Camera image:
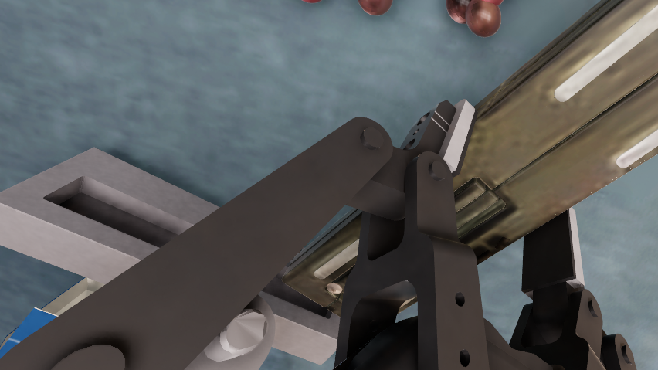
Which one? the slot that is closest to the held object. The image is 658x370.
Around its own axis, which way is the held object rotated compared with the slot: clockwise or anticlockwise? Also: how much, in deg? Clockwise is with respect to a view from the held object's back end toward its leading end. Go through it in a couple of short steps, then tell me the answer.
Across its leading end, its midline runs from (287, 267) to (370, 320)
Matched to the slot, that would run from (286, 268) to (370, 318)
So it's rolled about 1° clockwise
Final answer: 1° clockwise
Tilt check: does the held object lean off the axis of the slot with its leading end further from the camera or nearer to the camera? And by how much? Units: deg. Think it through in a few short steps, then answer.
Leading end at (331, 295)
50 mm back along its center line: (392, 251)
If it were straight, that would be at (377, 243)
The difference has a component of 4.6 px further from the camera
At about 1.65 px/mm, that's 4.6 / 1.65 = 2.8 mm
Its back end leans asin(2.8 / 50) = 3° that way, so its leading end points nearer to the camera
Final answer: 3° nearer
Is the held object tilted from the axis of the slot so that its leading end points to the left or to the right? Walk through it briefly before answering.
Leading end at (331, 295)
50 mm back along its center line: (392, 251)
If it were straight, that would be at (377, 243)
The difference has a component of 16.9 px to the right
At about 2.07 px/mm, that's 16.9 / 2.07 = 8.2 mm
Its back end leans asin(8.2 / 50) = 9° that way, so its leading end points to the left
Final answer: left
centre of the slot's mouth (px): (288, 284)
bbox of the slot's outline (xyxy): [224, 248, 340, 319]
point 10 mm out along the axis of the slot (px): (295, 274)
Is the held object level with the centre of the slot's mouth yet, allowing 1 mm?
no
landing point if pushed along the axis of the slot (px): (323, 303)
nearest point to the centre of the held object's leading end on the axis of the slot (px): (295, 274)
